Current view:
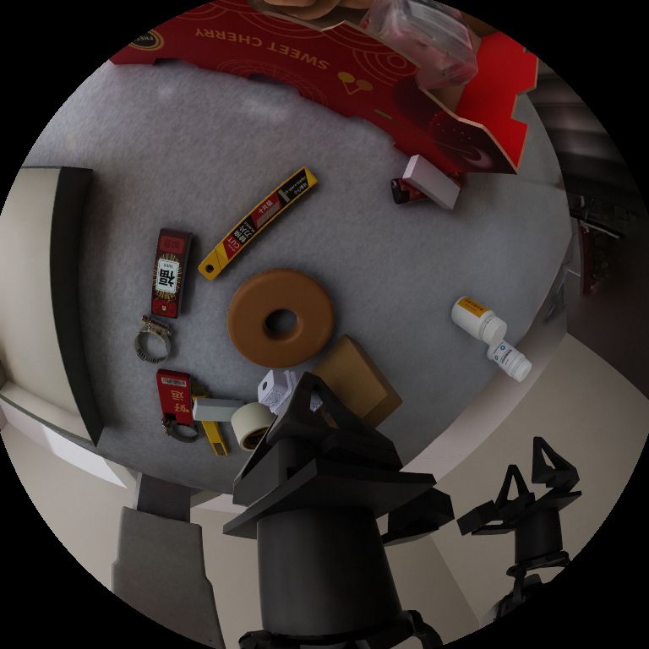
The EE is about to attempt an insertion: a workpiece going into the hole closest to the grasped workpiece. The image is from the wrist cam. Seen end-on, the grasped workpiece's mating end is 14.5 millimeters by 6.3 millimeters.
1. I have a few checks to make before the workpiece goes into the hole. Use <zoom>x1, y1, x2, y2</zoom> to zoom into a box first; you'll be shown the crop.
<zoom>250, 340, 360, 450</zoom>
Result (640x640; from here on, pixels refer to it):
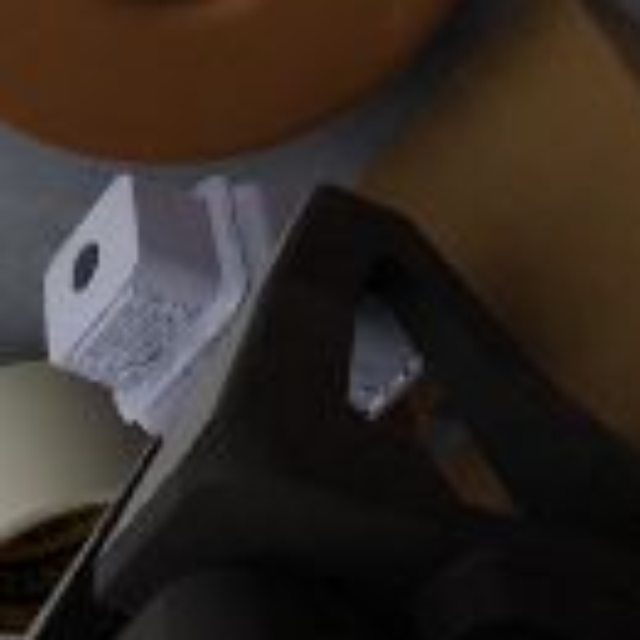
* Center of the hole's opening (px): (474, 398)
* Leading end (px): (438, 386)
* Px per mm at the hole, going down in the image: 7.0
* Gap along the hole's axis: 6 mm

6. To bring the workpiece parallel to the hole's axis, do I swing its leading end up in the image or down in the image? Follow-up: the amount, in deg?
2.6 degrees down

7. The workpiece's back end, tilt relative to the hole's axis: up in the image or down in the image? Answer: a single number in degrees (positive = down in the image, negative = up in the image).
2.6

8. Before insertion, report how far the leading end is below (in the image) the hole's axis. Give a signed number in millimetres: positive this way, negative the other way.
0
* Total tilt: 2.8 degrees
